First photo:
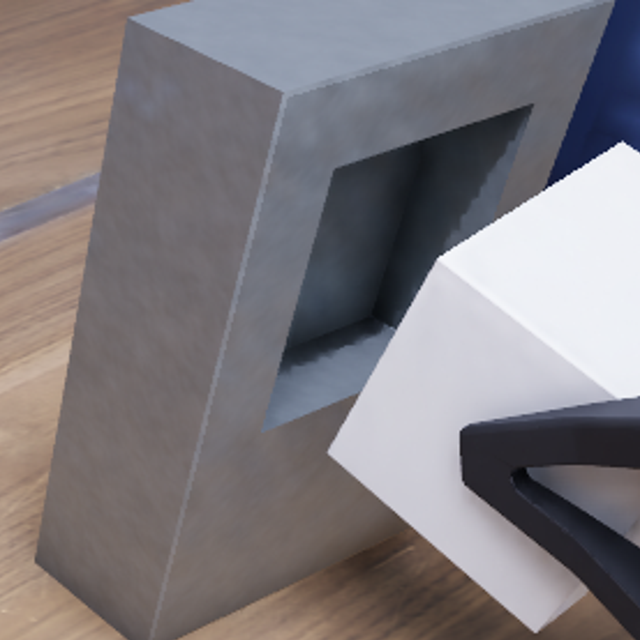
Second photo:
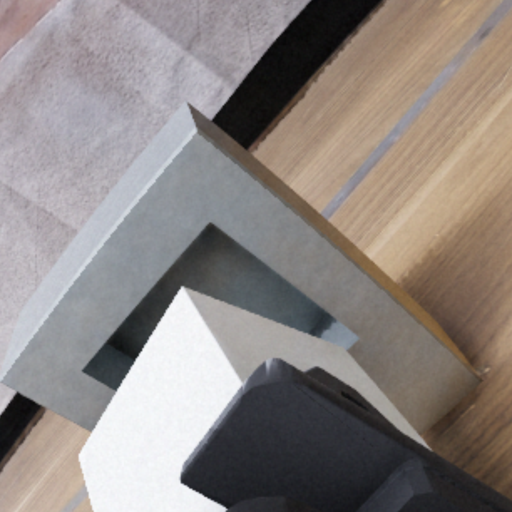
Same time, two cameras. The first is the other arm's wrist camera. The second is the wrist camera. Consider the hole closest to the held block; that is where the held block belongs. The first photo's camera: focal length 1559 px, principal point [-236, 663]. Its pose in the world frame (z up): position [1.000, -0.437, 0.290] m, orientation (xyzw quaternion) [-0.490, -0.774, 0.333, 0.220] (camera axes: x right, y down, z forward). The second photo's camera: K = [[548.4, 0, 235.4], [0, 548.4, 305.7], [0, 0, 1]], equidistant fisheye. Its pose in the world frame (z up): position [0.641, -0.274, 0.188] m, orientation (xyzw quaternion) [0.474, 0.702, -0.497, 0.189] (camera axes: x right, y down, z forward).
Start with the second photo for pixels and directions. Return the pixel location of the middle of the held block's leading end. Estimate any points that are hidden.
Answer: [215, 401]
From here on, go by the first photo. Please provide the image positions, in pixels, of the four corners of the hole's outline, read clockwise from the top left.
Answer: [334, 168], [534, 102], [443, 357], [260, 433]
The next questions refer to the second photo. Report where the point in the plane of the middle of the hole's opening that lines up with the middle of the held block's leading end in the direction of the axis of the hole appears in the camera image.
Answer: [207, 356]
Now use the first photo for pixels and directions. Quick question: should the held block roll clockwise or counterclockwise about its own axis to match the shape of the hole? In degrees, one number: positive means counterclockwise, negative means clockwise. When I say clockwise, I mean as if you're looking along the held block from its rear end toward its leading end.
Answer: -8
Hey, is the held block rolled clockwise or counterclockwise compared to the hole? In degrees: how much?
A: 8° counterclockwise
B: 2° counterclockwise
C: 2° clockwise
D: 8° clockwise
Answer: A
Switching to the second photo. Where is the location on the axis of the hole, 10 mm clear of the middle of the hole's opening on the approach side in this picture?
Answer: [226, 372]
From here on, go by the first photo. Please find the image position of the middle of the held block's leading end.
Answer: [467, 304]
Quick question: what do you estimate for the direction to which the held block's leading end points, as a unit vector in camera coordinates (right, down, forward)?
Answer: [-0.60, -0.70, 0.38]
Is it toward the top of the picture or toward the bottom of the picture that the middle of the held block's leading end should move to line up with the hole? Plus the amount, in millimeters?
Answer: down, 1.5 mm
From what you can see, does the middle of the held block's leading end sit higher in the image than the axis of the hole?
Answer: yes
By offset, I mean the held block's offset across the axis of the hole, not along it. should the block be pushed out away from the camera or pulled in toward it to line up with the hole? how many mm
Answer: pushed out away from the camera, 5.1 mm
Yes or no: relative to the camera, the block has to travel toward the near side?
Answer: No
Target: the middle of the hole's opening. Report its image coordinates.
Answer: [394, 272]
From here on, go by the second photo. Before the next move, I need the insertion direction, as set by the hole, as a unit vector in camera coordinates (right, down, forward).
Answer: [-0.15, -0.51, 0.85]
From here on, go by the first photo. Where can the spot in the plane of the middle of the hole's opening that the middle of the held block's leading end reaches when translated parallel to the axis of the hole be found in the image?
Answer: [388, 261]
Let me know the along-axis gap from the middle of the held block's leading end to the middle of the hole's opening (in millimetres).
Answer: 23.6 mm
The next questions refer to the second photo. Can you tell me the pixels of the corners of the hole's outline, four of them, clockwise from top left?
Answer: [210, 221], [359, 337], [232, 454], [81, 371]
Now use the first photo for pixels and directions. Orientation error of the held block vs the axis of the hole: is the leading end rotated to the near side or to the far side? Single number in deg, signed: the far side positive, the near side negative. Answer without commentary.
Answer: -12
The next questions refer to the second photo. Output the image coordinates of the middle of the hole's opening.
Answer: [223, 355]
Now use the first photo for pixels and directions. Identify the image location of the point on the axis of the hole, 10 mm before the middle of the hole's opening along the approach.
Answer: [426, 289]
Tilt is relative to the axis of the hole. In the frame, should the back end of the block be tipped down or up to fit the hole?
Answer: up
